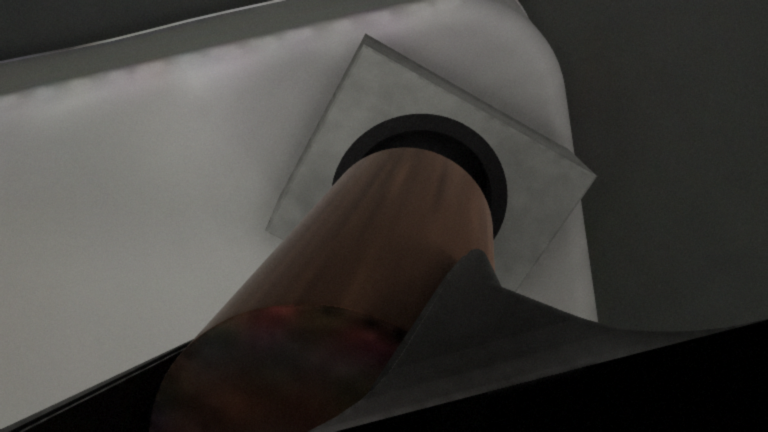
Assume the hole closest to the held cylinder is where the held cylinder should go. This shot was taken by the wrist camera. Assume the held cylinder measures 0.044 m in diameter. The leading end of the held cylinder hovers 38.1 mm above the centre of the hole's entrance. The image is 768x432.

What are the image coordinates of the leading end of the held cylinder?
(406, 230)
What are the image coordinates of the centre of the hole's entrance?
(419, 201)
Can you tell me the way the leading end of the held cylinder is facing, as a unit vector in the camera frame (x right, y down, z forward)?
[0.14, -0.28, 0.95]
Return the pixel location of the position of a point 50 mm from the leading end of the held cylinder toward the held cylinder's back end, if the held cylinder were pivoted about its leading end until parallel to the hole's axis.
(418, 332)
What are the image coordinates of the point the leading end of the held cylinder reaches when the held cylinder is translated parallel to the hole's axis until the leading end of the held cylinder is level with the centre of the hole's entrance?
(401, 184)
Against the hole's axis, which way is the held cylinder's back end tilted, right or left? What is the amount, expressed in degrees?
Left, 8°
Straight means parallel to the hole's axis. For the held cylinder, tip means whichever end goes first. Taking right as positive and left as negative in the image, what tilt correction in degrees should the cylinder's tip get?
-8°
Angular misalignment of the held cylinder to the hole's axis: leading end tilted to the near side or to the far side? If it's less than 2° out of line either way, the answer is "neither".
Far side
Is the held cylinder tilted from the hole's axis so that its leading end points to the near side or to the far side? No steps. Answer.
Far side
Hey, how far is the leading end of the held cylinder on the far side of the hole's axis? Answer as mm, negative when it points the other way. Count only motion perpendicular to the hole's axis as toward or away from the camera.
-6
